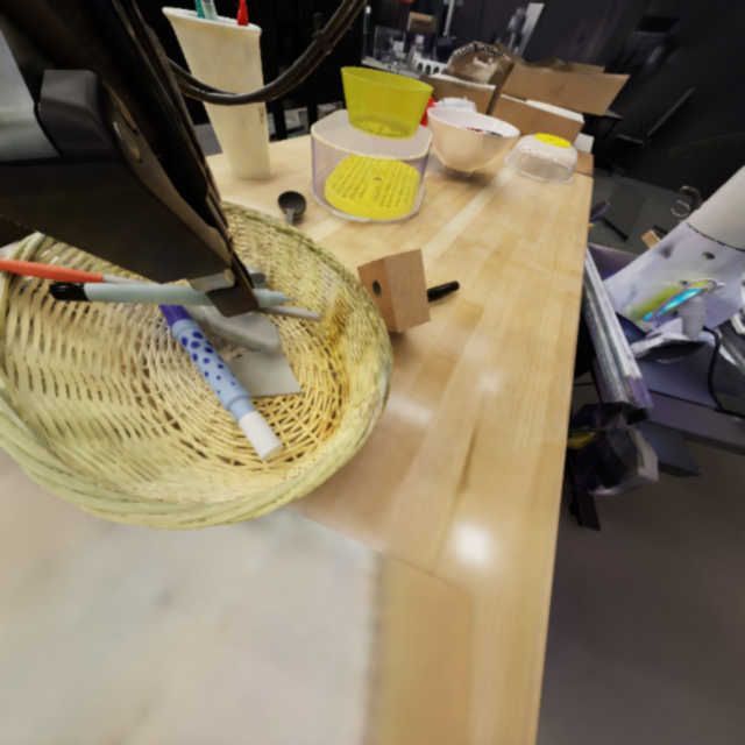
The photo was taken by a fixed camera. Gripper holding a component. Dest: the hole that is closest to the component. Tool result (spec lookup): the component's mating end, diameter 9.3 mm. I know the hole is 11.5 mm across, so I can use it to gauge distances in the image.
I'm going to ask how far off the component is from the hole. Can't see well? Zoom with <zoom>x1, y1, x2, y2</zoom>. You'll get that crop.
<zoom>200, 170, 410, 380</zoom>
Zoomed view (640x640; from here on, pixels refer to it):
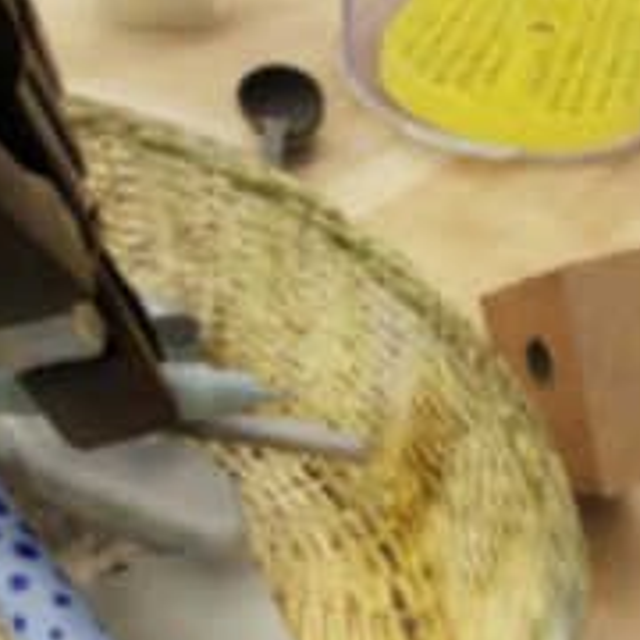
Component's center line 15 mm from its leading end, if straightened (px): (223, 412)
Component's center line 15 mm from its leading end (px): (218, 392)
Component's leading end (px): (290, 395)

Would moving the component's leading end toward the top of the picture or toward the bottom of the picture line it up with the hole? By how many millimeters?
7.6 mm down

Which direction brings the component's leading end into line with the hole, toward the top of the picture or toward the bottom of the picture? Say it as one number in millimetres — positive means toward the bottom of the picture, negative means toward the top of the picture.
7.6

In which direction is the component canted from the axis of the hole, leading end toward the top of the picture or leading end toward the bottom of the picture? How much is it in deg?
16 degrees down
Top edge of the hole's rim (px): (533, 339)

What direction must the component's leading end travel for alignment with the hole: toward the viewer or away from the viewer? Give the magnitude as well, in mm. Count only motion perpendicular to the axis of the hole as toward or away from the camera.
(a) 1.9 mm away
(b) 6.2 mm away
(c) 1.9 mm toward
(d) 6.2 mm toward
d

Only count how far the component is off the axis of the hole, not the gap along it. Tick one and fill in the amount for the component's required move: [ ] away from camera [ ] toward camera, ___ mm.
Toward camera, 6.2 mm
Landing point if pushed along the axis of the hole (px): (520, 335)
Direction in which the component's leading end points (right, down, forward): [0.87, -0.12, 0.48]
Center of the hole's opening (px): (539, 363)
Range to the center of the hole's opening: 19.0 cm
